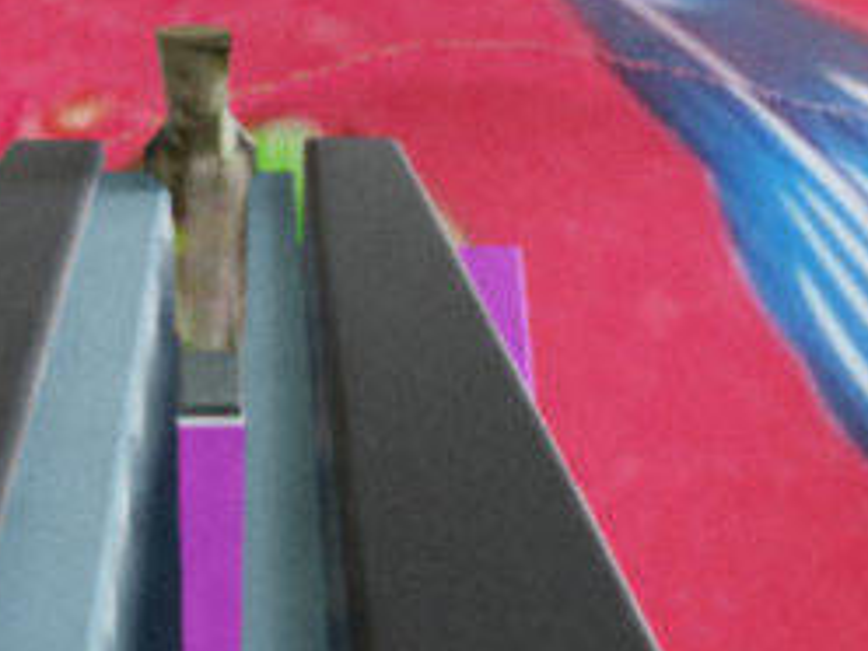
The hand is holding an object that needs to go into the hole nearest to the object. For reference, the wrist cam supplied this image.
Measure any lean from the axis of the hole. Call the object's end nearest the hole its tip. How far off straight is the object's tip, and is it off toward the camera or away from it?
2°, toward the camera
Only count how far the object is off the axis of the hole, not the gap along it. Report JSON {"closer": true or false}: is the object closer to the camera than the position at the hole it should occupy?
{"closer": true}
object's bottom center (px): (210, 319)
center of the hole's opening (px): (208, 368)
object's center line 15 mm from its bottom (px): (201, 168)
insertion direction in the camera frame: [0.01, 0.46, 0.89]
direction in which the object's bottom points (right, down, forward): [0.02, 0.49, 0.87]
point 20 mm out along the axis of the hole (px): (203, 221)
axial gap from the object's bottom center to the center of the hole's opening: 17.3 mm
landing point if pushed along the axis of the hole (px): (214, 432)
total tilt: 2°
